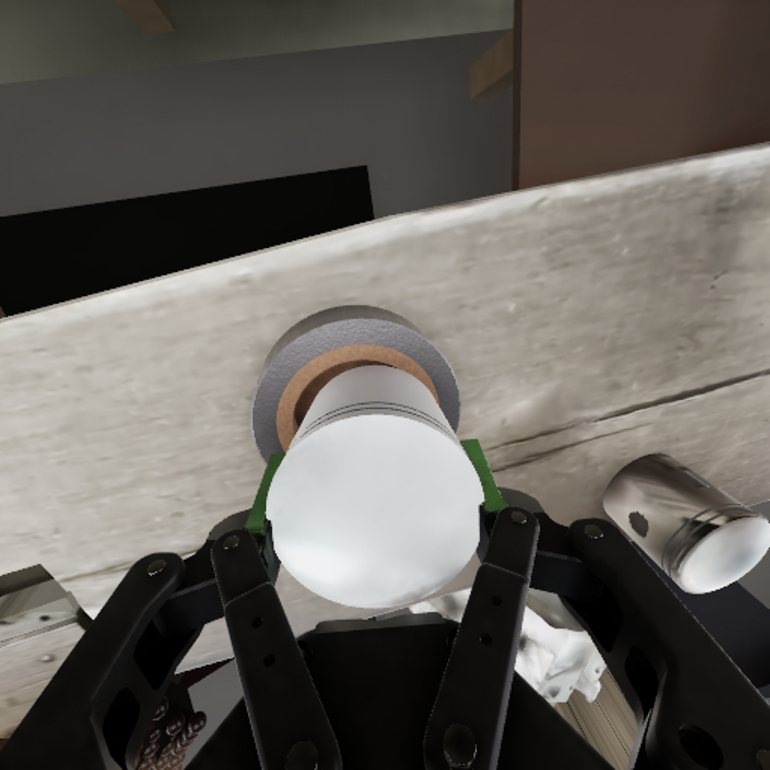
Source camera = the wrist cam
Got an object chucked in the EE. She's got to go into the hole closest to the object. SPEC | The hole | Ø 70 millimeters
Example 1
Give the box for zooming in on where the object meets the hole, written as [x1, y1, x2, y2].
[200, 240, 610, 650]
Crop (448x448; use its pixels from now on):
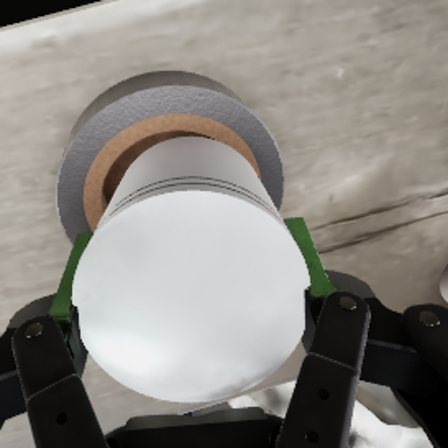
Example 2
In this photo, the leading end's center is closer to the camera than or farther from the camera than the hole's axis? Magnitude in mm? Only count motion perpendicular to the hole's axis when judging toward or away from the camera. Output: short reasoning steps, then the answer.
Leading end at (190, 209), hole at (175, 198)
Gap along the axis ≈ 9.9 mm
Pushed straight in, it lands at (187, 198)
Its miss has a component of 3.2 px farther from the camera
Scale that way ≈ 1.78 px/mm
Offset = 3.2 / 1.78 = 1.8 mm
=> 1.8 mm farther
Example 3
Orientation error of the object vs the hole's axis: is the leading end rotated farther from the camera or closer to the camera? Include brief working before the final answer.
If it were straight, the object would be seen about 33° from end-on
It's seen about 22° from end-on
Its back end leans 33 - 22 = 11° closer to the camera, so its leading end points farther from the camera
=> Farther
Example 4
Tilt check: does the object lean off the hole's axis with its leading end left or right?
Right
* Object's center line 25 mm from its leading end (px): (191, 232)
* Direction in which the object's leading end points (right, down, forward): [-0.03, -0.25, 0.97]
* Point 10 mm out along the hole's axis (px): (178, 209)
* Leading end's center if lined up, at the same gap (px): (178, 209)
